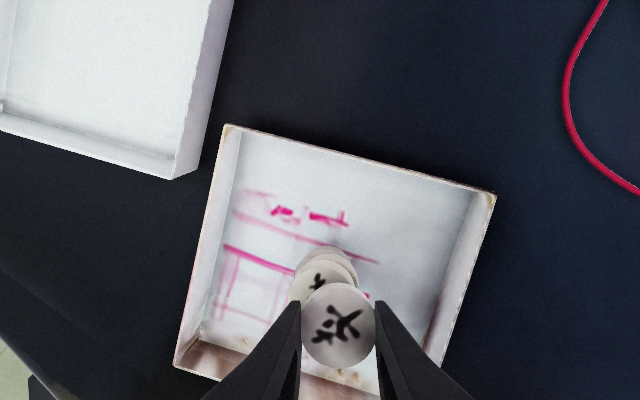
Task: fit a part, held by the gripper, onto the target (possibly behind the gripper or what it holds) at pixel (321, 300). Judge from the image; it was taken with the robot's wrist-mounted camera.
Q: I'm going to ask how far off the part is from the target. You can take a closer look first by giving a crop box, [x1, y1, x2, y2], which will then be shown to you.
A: [240, 230, 410, 400]
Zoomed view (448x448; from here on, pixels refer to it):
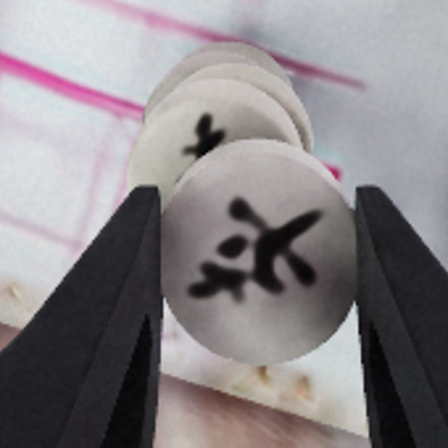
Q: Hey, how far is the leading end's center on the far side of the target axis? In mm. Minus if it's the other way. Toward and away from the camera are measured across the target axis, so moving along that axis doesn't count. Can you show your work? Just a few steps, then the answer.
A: Leading end at (258, 234), target at (213, 186)
Gap along the axis ≈ 5.7 mm
Pushed straight on, it lands at (260, 215)
Its miss has a component of 19.9 px away from the camera
Scale that way ≈ 6.56 px/mm
Offset = 19.9 / 6.56 = 3.0 mm
So: +3.0
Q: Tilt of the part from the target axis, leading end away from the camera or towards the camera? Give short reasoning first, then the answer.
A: If it were straight, the part would be seen about 27° from end-on
It's seen about 17° from end-on
Its tail end leans 27 - 17 = 10° towards the camera, so its leading end points away from the camera
So: away
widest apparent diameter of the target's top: 181 px
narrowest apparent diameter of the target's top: 171 px
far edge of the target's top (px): (200, 271)
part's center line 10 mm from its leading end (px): (258, 258)
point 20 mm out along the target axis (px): (197, 255)
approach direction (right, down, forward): [0.10, -0.10, 0.99]
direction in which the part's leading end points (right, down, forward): [0.06, 0.08, 0.99]
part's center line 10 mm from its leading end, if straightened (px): (255, 271)
